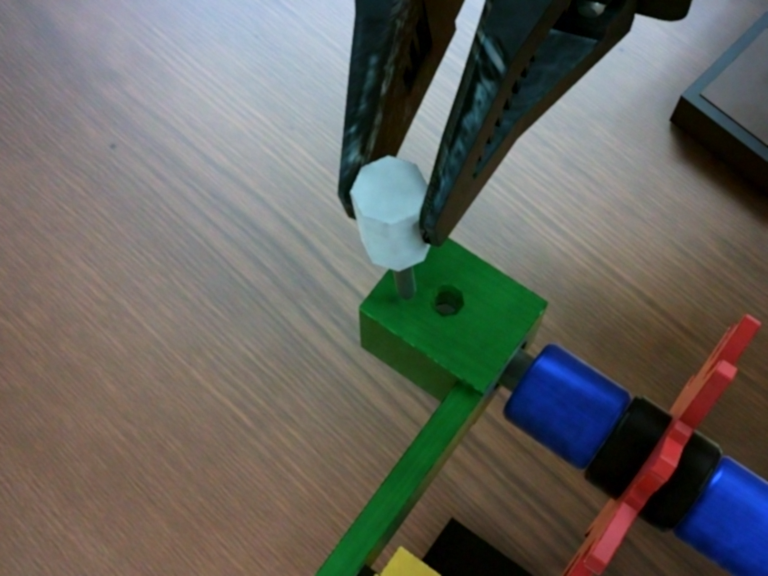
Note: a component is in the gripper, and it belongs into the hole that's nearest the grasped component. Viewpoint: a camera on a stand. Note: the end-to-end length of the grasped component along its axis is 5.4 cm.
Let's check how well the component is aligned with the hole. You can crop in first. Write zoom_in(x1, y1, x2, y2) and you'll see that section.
zoom_in(330, 200, 500, 370)
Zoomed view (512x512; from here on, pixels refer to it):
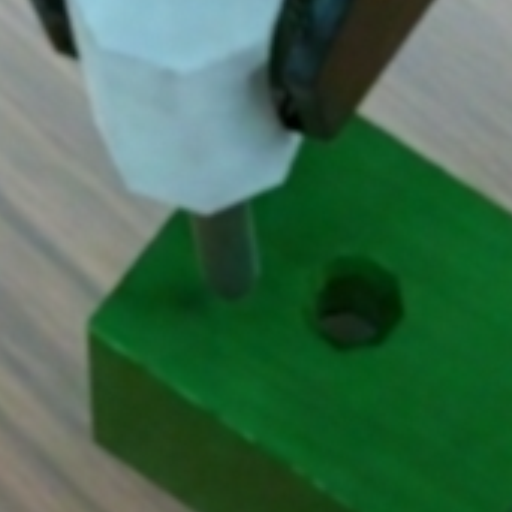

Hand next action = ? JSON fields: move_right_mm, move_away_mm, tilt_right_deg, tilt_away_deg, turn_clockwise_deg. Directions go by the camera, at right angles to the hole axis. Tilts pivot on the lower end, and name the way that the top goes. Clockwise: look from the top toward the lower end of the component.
{"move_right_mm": 9.3, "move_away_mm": 1.1, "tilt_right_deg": 5, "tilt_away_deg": 0, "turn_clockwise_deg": 0}
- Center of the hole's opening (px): (351, 302)
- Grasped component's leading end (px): (233, 292)
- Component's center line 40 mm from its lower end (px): (195, 66)
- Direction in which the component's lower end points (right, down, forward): [0.08, 0.39, 0.92]
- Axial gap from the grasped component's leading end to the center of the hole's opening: 2 mm
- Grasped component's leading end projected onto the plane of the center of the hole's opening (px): (233, 303)
